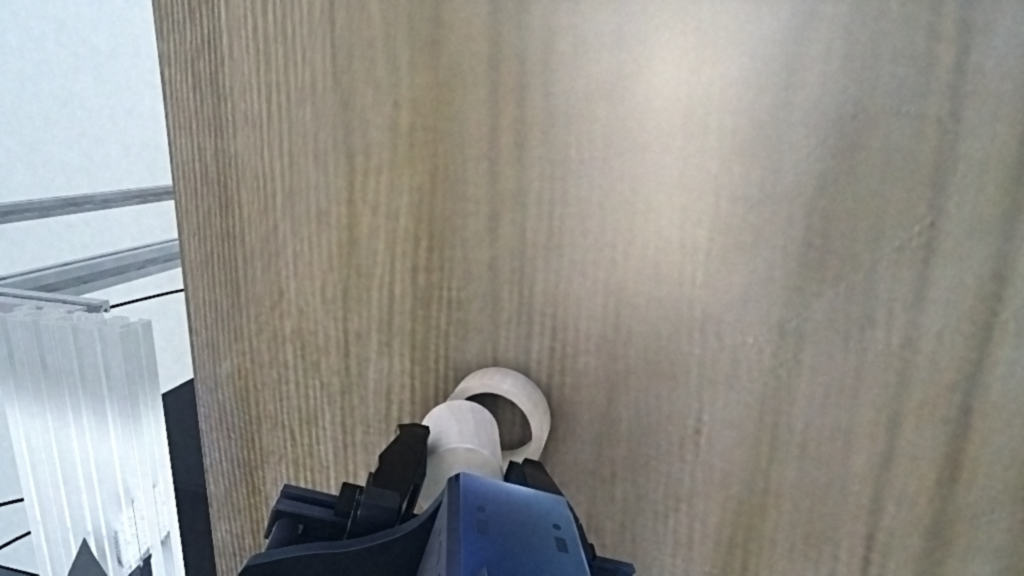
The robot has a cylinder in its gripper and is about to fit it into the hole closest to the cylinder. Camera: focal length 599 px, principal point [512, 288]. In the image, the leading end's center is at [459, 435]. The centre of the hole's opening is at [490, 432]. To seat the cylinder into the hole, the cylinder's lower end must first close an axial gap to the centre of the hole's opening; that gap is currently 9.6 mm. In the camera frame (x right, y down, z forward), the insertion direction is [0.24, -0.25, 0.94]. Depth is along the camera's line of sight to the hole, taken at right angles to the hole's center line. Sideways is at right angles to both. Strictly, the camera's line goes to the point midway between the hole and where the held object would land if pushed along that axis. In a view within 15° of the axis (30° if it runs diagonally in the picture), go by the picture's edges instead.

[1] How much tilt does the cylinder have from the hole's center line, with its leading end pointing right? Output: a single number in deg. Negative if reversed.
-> -17
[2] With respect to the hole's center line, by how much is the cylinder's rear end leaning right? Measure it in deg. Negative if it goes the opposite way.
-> 17
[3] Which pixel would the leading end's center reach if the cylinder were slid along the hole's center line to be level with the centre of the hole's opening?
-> [467, 423]
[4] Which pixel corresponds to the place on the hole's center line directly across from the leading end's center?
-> [483, 444]
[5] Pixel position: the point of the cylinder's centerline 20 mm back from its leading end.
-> [459, 466]
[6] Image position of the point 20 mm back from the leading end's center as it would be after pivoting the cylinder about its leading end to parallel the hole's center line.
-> [440, 463]
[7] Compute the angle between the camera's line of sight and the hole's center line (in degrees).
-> 32°
